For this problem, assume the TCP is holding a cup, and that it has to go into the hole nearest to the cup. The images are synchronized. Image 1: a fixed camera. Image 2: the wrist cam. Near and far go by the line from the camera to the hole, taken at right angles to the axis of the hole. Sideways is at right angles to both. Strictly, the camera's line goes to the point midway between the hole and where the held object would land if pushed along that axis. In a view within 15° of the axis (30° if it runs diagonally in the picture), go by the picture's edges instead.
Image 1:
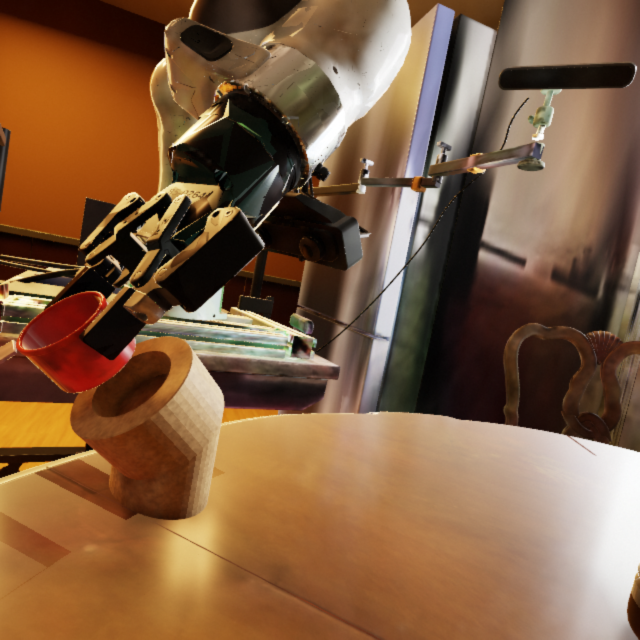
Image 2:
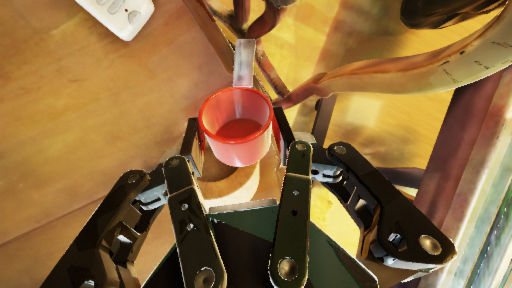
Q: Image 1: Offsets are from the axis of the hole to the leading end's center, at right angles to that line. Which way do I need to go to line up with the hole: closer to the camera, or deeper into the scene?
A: Closer to the camera.

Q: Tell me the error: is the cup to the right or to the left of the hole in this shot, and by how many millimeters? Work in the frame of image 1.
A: To the left, 6 millimeters

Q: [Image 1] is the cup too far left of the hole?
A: yes
